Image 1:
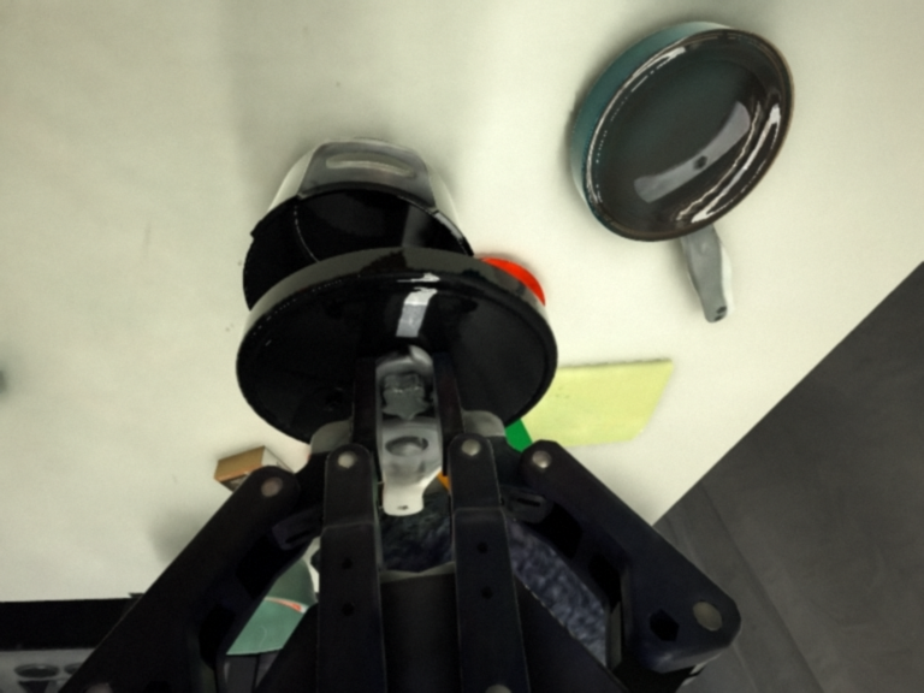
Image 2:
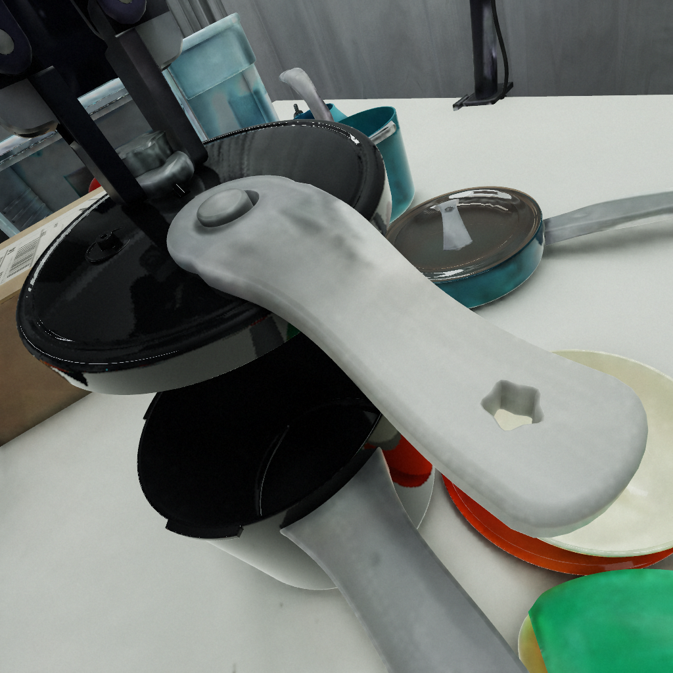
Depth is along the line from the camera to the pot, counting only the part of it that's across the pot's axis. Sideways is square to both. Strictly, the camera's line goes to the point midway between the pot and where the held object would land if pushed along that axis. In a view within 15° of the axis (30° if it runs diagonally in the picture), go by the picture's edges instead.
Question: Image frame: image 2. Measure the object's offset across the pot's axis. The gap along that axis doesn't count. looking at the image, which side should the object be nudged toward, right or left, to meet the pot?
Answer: left

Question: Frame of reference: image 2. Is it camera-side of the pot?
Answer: No.

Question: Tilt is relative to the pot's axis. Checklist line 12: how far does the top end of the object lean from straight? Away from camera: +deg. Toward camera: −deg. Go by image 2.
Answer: -9°

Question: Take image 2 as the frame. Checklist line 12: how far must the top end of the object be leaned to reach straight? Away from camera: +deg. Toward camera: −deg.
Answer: 9°
